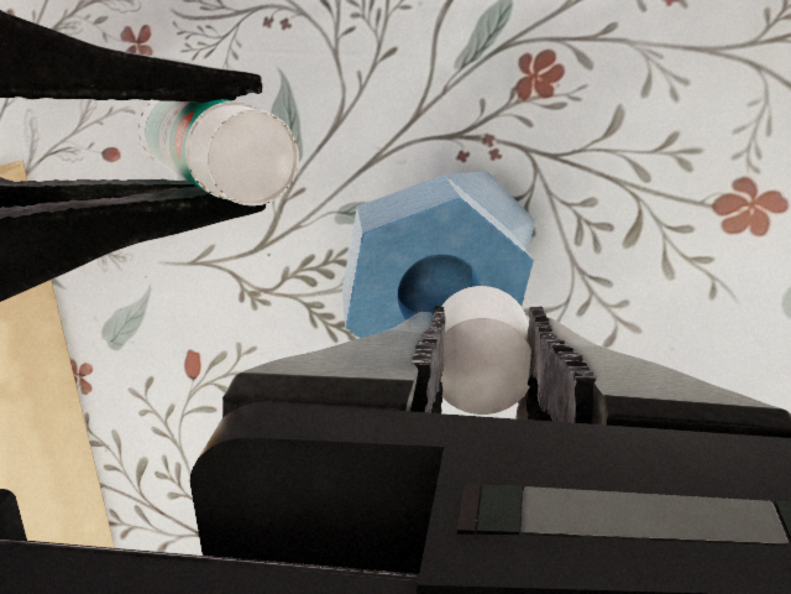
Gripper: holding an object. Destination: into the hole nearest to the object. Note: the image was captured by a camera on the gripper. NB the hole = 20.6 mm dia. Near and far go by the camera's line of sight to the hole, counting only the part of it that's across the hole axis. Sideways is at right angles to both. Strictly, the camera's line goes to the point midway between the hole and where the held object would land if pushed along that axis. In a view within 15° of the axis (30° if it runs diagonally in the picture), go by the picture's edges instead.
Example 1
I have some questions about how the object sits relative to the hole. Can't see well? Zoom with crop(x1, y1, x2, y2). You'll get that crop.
crop(370, 170, 610, 410)
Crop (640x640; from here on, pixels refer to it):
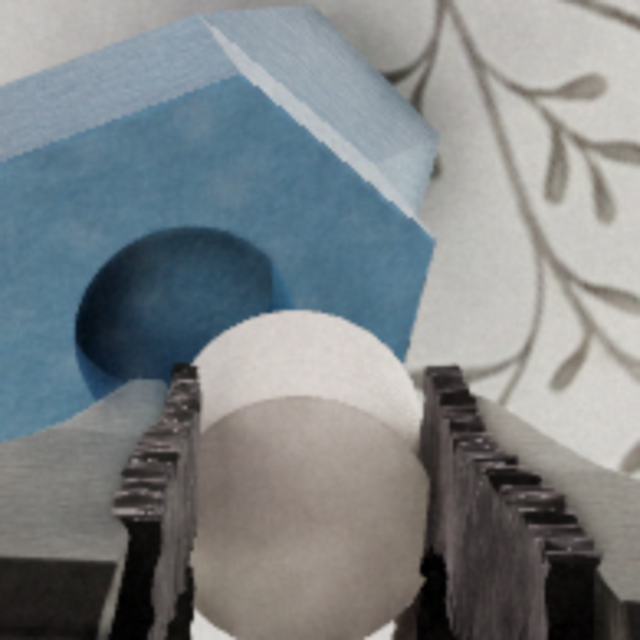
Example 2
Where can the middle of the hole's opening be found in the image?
(186, 333)
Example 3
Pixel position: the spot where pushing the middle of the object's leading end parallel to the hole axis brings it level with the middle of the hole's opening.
(236, 310)
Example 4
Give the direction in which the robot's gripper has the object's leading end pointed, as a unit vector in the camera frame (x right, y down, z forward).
[0.09, -0.30, 0.95]
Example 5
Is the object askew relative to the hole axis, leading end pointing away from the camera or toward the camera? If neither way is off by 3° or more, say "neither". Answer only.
Away
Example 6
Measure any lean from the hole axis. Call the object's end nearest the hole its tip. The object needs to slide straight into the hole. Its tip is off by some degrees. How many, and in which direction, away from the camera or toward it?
7 degrees, away from the camera.
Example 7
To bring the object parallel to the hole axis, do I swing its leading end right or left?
Left
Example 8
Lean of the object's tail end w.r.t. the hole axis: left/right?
Left
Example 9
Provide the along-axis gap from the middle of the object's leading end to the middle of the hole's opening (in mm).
28.3 mm
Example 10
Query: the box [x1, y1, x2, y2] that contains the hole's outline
[75, 226, 296, 437]
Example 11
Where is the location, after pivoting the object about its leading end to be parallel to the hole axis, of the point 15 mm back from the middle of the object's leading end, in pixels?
(335, 509)
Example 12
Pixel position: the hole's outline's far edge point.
(229, 427)
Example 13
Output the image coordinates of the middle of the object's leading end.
(295, 430)
